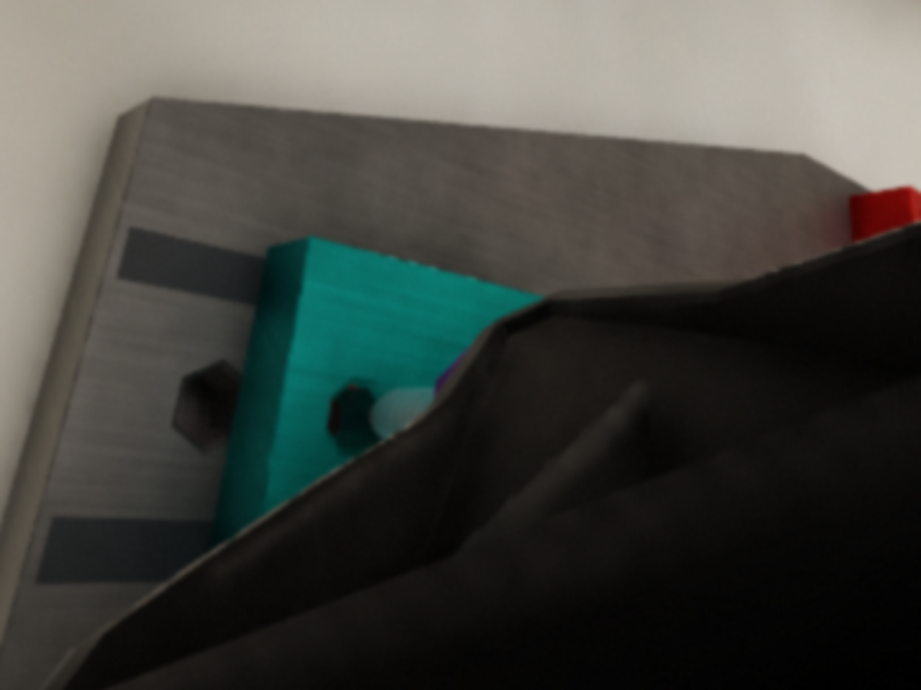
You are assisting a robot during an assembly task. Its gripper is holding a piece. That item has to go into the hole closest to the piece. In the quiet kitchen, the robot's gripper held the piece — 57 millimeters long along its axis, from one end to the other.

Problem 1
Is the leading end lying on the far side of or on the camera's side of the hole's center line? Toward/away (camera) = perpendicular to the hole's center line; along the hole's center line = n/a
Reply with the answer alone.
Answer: far side

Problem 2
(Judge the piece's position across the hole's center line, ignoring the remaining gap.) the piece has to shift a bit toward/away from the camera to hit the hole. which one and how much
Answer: toward, 1.8 mm
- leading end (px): (382, 416)
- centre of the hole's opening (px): (358, 416)
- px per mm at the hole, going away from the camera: 5.4
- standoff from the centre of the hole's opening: 3.9 mm
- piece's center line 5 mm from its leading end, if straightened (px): (401, 416)
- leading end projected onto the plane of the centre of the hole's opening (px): (368, 415)
